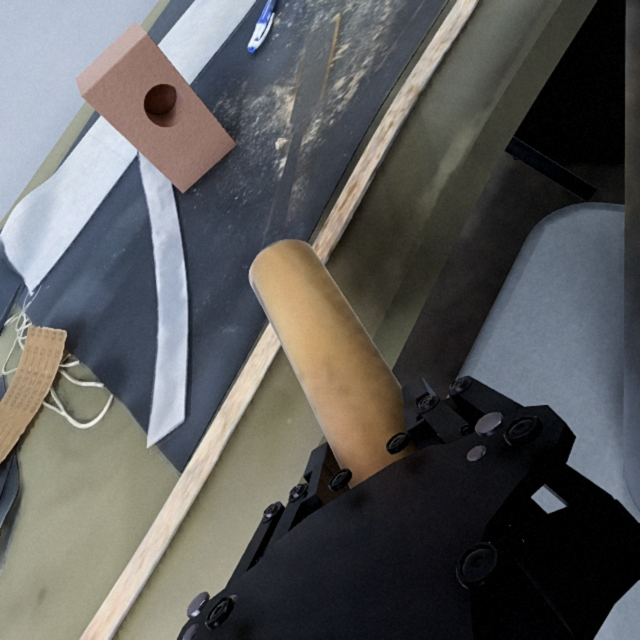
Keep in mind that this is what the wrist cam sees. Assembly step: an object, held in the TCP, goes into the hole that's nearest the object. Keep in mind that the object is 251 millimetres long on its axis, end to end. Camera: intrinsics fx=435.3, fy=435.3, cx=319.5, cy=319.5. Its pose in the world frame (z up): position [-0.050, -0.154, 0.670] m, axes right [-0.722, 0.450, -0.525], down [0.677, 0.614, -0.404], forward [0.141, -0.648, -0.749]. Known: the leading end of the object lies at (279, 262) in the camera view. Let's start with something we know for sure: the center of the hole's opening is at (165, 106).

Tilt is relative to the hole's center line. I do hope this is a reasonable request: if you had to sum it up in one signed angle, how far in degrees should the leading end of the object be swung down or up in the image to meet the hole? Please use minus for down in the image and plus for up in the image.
-8°
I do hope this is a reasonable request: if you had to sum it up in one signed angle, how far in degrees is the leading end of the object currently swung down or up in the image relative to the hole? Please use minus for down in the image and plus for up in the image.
+8°
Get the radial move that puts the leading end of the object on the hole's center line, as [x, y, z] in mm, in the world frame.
[-0.4, 0.0, -0.1]
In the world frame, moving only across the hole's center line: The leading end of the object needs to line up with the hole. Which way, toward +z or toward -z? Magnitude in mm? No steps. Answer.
-z, 0.1 mm
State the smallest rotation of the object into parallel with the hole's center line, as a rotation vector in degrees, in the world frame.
[5, 0, 7]
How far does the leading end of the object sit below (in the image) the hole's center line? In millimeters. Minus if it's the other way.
0.2
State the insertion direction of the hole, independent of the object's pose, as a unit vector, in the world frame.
[0.00, -1.00, 0.00]
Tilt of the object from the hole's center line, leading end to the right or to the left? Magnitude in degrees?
Right, 2 degrees
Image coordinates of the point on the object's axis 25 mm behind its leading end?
(301, 300)
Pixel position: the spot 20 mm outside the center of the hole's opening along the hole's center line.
(170, 113)
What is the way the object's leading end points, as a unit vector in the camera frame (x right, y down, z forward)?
[-0.41, -0.72, 0.55]
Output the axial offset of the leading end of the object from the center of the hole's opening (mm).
235.7 mm
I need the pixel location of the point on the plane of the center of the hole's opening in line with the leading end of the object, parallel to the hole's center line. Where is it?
(164, 106)
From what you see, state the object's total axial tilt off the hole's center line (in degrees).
9 degrees
